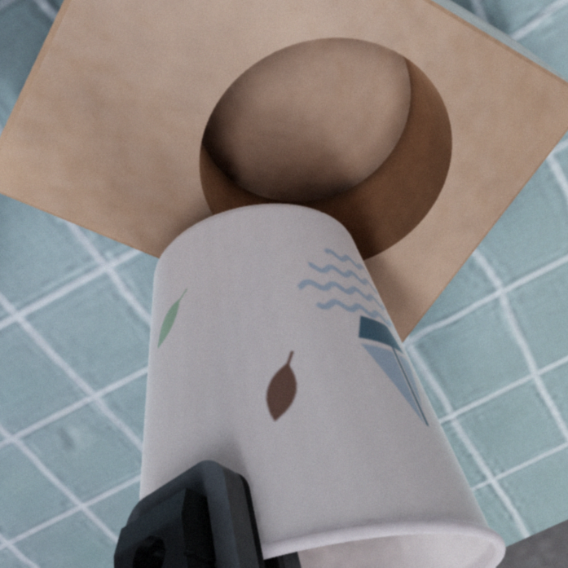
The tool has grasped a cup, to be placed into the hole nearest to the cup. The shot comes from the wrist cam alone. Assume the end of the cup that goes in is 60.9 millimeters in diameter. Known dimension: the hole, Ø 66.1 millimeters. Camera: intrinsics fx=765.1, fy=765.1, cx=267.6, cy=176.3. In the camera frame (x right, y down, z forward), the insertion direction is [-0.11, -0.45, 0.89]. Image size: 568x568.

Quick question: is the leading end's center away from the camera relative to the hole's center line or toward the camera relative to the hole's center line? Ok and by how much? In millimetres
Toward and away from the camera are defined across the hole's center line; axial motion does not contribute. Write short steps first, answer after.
Leading end at [254, 263], hole at [327, 162]
Gap along the axis ≈ 11.5 mm
Pushed straight in, it lands at [250, 239]
Its miss has a component of 54.0 px away from the camera
Scale that way ≈ 3.28 px/mm
Offset = 54.0 / 3.28 = 16.5 mm
Answer: Away, 16.5 mm
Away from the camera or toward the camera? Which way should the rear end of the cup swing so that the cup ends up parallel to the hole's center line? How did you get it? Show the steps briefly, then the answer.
Leading end at [254, 263]
50 mm back along its center line: [291, 454]
If it were straight, that would be at [279, 402]
The difference has a component of 67.0 px away from the camera
At about 3.57 px/mm, that's 67.0 / 3.57 = 18.8 mm
Its rear end leans asin(18.8 / 50) = 22° that way, so its leading end points toward the camera
Answer: Toward
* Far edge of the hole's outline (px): [352, 263]
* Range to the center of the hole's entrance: 19.9 cm
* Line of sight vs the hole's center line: 28°
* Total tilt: 22°
